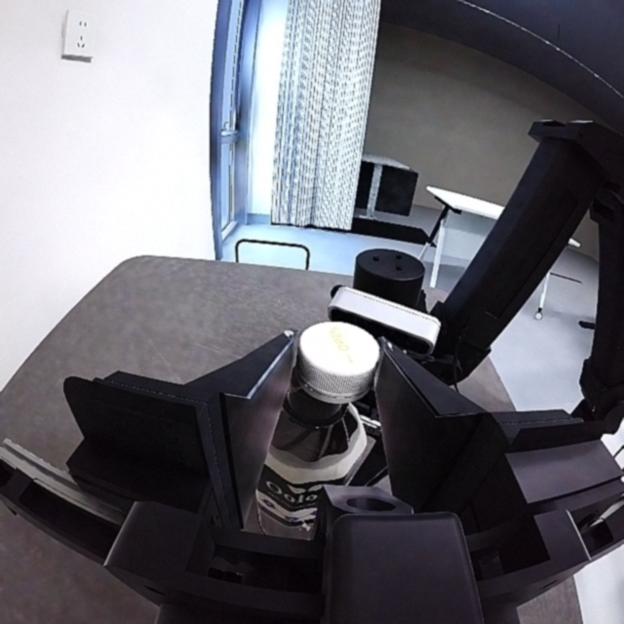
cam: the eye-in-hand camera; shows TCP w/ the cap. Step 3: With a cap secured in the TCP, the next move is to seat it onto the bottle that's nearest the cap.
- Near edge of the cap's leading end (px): (328, 403)
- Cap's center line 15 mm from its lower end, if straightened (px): (341, 345)
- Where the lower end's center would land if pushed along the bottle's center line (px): (330, 389)
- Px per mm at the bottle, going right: 2.4
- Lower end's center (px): (334, 374)
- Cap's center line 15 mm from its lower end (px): (340, 344)
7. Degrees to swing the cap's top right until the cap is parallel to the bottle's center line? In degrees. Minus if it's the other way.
1
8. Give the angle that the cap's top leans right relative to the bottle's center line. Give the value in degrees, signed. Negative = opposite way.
-1
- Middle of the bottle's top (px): (318, 378)
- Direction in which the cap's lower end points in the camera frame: [-0.10, 0.83, 0.54]
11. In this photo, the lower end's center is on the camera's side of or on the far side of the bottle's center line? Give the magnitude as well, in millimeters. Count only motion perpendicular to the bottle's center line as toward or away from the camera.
Camera's side, 5.2 mm
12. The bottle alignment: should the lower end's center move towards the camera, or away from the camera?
Away
